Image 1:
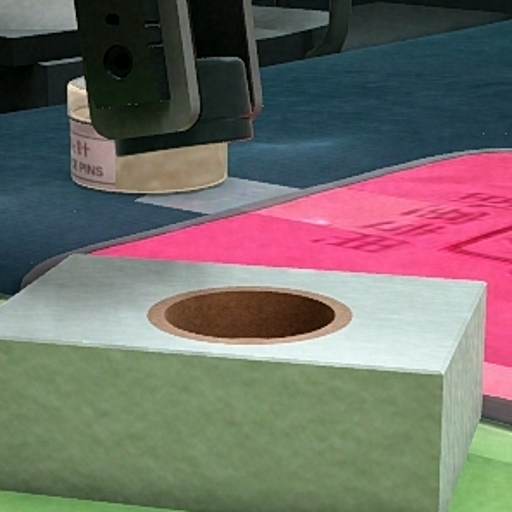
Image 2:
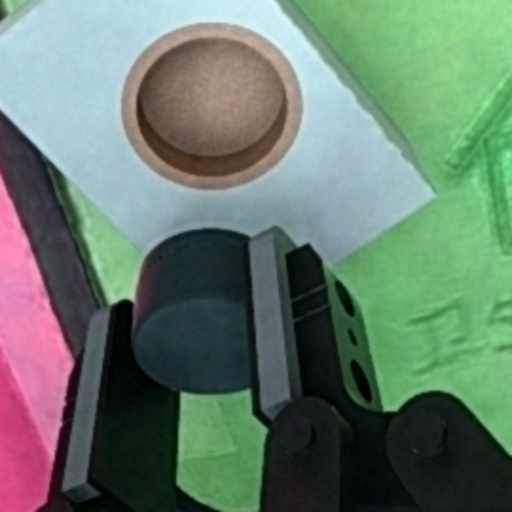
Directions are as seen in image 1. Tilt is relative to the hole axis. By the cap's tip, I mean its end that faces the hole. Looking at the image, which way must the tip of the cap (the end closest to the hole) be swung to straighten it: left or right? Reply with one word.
left

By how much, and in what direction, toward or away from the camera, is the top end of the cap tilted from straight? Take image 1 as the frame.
11.7° away from the camera

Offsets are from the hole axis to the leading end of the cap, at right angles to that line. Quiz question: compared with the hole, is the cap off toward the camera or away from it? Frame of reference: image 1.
Away from it

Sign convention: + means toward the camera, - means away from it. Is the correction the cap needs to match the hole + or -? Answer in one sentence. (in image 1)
The correction is +.

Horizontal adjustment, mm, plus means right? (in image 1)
13.3 mm
